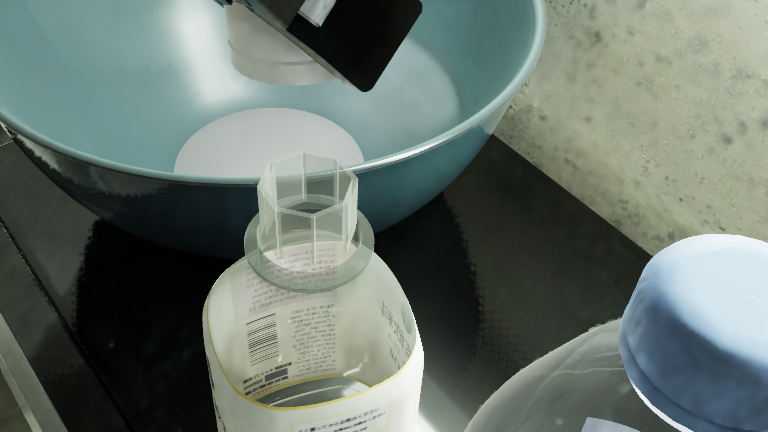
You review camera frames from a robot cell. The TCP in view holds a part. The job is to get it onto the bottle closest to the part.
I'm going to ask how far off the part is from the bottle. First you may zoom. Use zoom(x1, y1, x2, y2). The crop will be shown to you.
zoom(130, 0, 480, 350)
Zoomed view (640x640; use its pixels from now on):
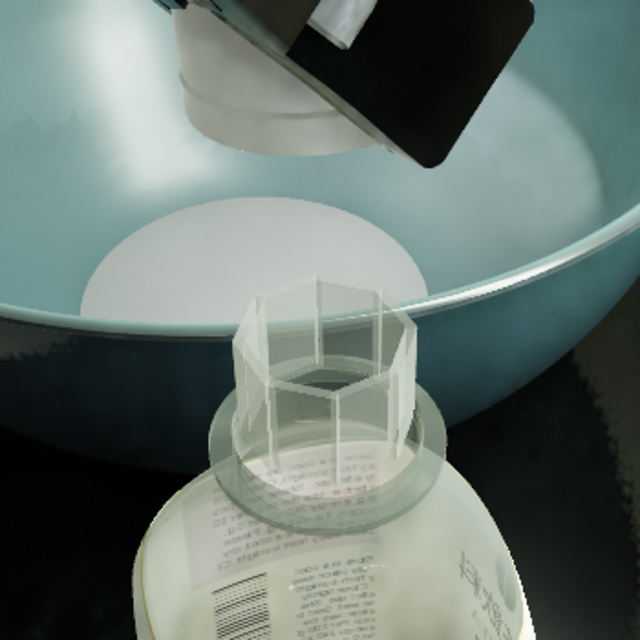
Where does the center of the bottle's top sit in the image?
[325, 333]
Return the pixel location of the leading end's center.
[312, 95]
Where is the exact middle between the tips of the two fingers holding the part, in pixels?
[372, 33]
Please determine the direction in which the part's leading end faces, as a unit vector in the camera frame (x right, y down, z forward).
[0.03, 0.79, 0.61]
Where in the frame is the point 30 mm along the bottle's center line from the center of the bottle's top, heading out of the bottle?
[322, 143]
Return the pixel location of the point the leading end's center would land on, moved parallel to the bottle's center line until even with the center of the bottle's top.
[317, 324]
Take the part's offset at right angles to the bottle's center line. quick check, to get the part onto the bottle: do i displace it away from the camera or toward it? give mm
toward the camera, 1.8 mm
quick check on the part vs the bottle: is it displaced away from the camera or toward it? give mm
away from the camera, 1.8 mm
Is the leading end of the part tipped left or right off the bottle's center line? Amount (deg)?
right, 4°
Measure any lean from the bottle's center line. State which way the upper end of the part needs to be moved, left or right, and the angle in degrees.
Right, 4 degrees
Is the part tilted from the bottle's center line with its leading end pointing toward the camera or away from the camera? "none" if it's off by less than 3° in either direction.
toward
